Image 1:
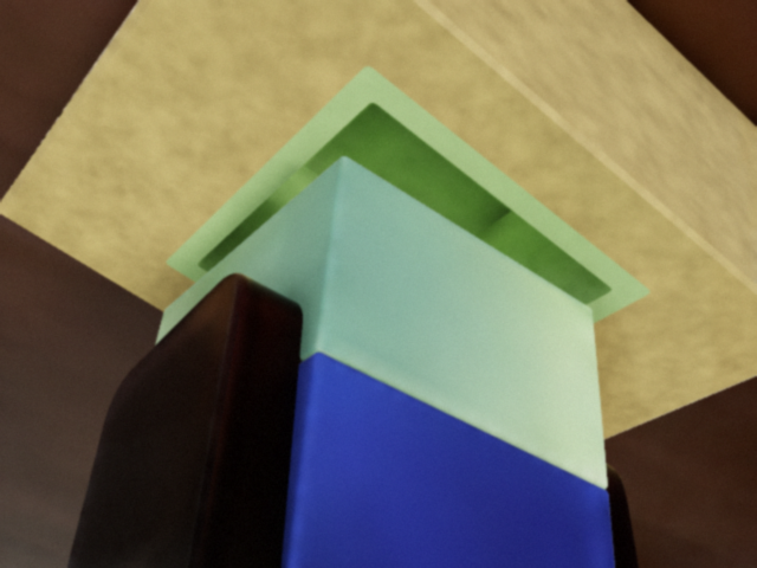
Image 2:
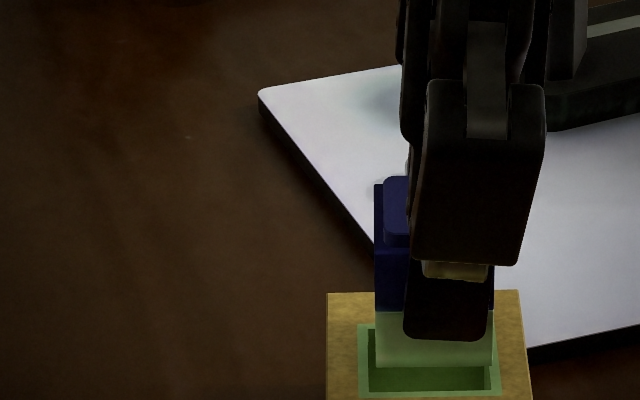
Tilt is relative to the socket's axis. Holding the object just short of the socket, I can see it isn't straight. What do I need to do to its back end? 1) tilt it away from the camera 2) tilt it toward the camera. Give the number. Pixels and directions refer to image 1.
2
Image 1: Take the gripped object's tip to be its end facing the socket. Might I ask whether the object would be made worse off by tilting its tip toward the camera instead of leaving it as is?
Yes
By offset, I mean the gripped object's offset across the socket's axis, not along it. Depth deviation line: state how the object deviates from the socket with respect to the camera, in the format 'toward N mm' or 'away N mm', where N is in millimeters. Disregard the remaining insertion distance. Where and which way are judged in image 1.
toward 2.7 mm
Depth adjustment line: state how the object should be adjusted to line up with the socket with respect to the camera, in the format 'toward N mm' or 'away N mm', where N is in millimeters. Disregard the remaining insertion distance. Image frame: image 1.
away 2.7 mm
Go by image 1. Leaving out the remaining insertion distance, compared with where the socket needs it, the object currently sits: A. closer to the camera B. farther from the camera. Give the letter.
A
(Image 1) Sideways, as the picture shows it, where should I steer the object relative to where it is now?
Further right
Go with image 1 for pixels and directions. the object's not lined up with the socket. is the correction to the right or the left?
to the right
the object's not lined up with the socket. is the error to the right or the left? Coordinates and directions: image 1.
to the left
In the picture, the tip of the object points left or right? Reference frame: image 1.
left
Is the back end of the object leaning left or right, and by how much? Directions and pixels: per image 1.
Right, 7°
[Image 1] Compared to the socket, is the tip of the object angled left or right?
Left.
